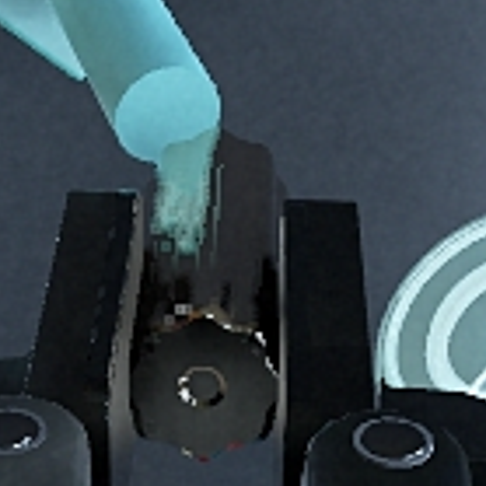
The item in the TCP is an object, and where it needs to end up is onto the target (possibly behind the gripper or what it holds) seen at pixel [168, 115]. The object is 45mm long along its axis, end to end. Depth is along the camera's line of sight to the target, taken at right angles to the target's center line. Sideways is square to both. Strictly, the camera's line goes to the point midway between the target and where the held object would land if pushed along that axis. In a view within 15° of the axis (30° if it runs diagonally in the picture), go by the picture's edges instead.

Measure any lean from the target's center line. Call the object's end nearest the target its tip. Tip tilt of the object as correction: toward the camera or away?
As correction, the tip should be tilted 17.9° toward the camera.
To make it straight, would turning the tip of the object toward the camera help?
Yes
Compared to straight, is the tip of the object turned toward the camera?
No
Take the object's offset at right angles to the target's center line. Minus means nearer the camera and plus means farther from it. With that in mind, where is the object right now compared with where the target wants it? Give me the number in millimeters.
+6.4 mm
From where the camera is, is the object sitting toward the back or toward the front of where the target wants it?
back
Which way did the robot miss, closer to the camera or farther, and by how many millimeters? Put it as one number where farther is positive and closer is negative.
+6.4 mm
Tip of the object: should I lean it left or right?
Left.
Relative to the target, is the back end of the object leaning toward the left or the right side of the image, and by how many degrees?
Toward the left side, 11.8 degrees
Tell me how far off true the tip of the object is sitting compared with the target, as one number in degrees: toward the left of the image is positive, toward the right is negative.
-11.8°
